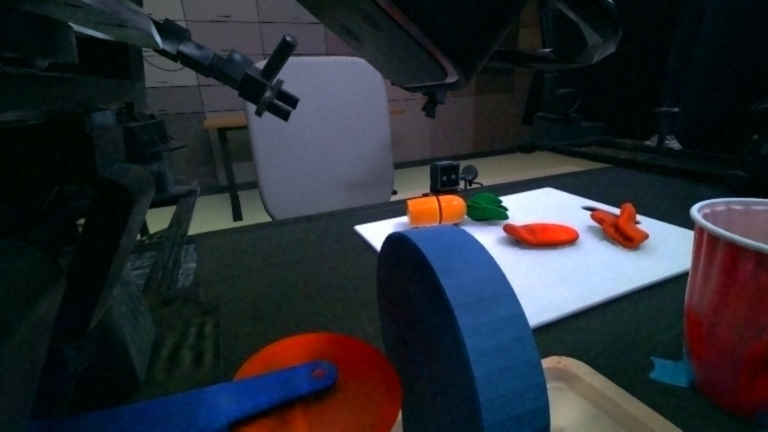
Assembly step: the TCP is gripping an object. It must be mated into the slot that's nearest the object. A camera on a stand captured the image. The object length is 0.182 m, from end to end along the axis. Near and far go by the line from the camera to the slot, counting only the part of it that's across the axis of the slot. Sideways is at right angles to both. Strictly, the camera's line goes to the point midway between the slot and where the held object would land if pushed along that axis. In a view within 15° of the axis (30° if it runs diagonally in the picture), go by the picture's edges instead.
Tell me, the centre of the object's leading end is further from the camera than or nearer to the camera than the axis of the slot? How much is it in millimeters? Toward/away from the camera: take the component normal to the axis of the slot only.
Further, 17.4 mm
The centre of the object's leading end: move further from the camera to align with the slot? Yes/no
No
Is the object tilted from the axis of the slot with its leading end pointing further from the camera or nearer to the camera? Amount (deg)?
Further, 5 degrees
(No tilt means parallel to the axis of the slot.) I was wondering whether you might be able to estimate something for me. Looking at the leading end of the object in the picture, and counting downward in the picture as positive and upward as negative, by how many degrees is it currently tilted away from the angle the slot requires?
+5°
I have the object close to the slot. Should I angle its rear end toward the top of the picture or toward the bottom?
Bottom
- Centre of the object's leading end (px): (396, 373)
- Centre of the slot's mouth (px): (413, 355)
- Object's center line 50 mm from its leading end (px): (258, 398)
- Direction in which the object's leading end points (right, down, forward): [0.94, -0.03, 0.33]
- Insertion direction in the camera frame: [0.95, -0.14, 0.28]
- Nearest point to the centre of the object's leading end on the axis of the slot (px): (404, 357)
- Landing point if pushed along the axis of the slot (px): (404, 370)
